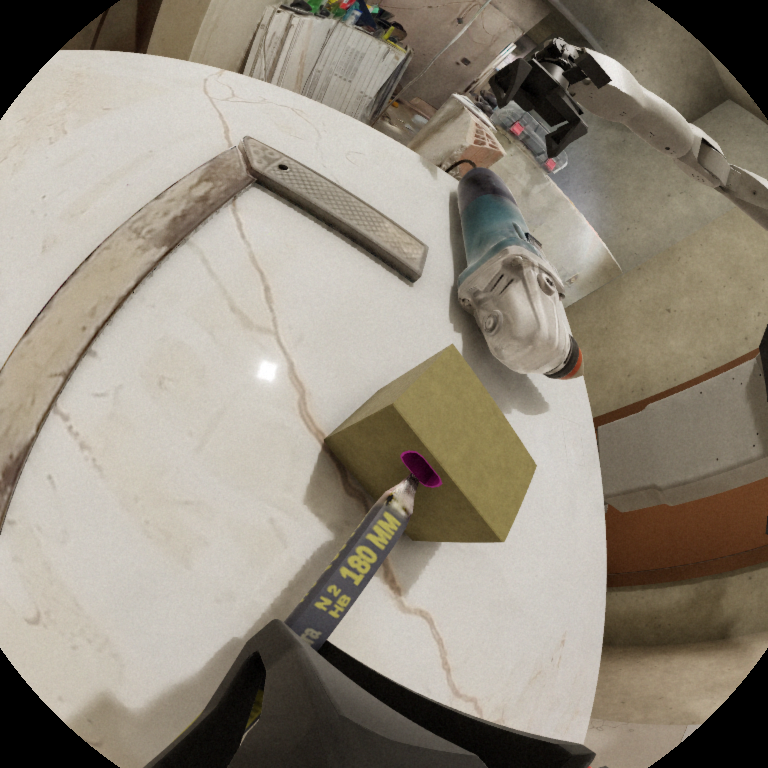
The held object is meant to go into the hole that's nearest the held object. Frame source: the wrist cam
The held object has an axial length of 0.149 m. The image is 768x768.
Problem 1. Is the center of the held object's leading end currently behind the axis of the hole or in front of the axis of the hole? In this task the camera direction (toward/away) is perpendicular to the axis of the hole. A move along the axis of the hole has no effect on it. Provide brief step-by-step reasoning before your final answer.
Leading end at (415, 477), hole at (421, 469)
Gap along the axis ≈ 1.5 mm
Pushed straight in, it lands at (417, 474)
Its miss has a component of 5.8 px away from the viewer
Scale that way ≈ 1.46 px/mm
Offset = 5.8 / 1.46 = 4.0 mm
Final answer: behind
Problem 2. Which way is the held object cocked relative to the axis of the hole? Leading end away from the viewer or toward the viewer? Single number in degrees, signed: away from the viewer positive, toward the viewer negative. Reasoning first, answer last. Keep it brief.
If it were straight, the held object would be seen about 59° from end-on
It's seen about 61° from end-on
Its rear end leans 61 - 59 = 2° away from the viewer, so its leading end points toward the viewer
Final answer: -2
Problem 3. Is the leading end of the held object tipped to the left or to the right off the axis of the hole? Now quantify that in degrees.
4 degrees left
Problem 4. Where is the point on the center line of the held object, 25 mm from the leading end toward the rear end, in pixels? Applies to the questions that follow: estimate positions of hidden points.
(378, 531)
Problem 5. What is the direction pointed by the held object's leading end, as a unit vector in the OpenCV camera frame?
[0.53, -0.57, 0.63]
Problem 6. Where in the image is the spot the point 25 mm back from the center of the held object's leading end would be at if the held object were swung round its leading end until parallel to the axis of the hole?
(374, 528)
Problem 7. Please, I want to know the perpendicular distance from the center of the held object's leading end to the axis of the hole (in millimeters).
4.0
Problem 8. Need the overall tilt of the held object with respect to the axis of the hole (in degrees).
4
